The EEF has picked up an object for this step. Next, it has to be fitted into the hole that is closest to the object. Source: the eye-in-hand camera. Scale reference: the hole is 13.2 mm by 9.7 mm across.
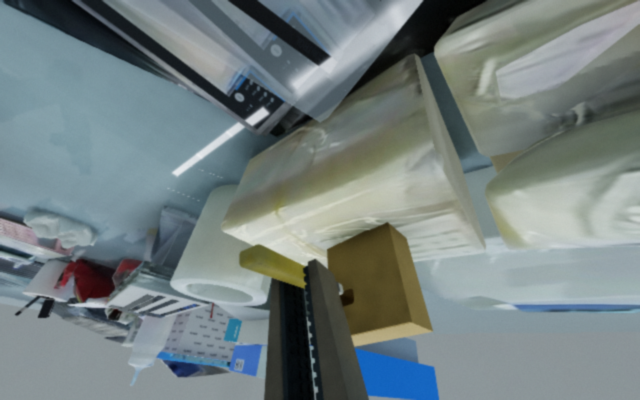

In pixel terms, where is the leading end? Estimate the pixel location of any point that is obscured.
(336, 291)
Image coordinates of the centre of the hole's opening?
(345, 297)
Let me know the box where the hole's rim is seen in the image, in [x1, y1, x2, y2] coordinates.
[337, 287, 354, 308]
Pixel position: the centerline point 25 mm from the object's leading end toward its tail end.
(318, 283)
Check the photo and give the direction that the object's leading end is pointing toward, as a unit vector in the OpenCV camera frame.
[0.44, 0.45, 0.78]
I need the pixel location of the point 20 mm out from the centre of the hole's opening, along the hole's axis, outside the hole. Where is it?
(324, 289)
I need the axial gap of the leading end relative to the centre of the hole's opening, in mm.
10.4
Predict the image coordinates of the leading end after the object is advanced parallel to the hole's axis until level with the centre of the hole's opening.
(346, 295)
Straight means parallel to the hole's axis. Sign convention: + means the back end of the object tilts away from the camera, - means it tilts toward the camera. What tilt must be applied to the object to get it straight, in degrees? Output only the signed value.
+19.4
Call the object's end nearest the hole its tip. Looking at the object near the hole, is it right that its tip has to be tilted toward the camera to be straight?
Yes
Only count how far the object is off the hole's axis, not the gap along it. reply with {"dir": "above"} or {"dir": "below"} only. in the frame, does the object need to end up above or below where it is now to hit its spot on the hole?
{"dir": "below"}
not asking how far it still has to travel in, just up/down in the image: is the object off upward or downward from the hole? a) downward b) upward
b
